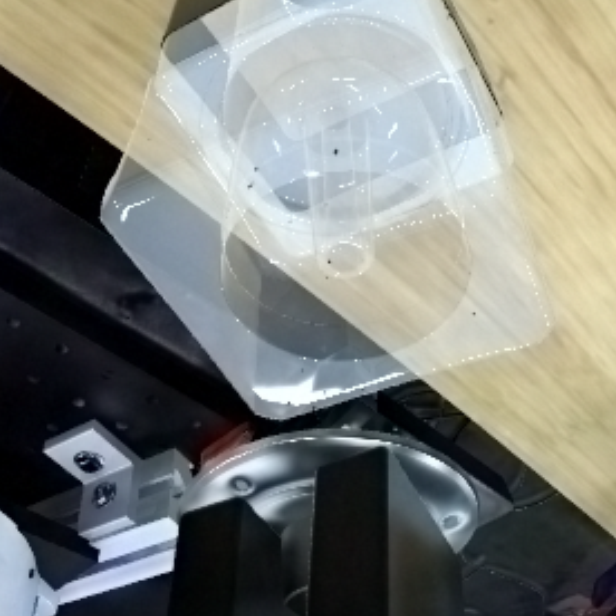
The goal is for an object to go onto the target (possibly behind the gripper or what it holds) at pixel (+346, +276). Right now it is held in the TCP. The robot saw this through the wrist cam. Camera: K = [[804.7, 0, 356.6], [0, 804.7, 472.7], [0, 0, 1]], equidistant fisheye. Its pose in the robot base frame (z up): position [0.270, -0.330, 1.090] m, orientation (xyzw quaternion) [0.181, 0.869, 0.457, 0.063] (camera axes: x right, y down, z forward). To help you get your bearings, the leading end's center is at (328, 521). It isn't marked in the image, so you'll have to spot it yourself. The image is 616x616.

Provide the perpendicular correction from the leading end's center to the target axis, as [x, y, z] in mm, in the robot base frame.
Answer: [-5.4, -4.6, 0.0]

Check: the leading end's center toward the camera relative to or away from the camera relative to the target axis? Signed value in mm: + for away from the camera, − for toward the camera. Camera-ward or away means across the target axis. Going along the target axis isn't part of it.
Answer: +6

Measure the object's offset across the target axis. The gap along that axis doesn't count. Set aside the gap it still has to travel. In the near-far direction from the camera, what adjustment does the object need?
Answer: Move it nearer the camera.

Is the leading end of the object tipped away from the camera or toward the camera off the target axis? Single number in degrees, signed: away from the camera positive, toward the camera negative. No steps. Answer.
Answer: 0

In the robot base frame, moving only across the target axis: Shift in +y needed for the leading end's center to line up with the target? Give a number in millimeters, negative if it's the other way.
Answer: -5
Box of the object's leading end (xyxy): [177, 427, 478, 589]
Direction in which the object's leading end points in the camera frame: [-0.06, -0.82, 0.58]
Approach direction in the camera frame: [-0.05, -0.82, 0.57]
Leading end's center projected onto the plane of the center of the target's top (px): (320, 313)
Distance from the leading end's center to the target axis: 7 mm
